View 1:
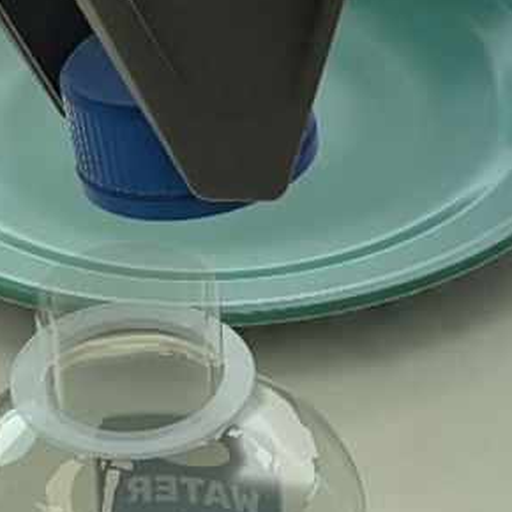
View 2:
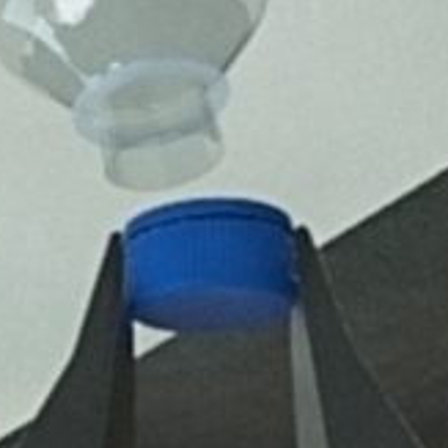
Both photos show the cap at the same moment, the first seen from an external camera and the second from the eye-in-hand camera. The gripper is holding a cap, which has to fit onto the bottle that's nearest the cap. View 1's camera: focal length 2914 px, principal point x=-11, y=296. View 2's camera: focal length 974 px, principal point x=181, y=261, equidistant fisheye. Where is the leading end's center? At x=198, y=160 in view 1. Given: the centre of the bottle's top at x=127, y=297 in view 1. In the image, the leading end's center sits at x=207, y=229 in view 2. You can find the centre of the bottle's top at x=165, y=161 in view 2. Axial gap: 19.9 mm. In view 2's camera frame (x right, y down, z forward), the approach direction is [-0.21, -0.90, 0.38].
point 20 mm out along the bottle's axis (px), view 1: x=119, y=169
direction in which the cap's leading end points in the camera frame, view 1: [0.21, 0.85, 0.49]
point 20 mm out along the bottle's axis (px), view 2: x=187, y=254
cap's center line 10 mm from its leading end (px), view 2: x=210, y=283
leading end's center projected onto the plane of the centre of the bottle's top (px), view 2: x=183, y=133
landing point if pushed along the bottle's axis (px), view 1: x=204, y=288
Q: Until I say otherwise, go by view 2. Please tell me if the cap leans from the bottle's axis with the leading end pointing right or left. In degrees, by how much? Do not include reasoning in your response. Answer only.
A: 9.6 degrees right
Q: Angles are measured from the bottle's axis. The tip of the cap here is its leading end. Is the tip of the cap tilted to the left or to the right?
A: The tip is tilted to the right.
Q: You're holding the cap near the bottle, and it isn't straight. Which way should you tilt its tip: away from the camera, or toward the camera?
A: away
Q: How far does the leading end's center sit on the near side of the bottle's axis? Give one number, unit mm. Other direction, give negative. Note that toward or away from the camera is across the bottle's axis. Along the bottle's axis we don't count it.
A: 9
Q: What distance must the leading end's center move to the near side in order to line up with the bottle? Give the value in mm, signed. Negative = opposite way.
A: -9
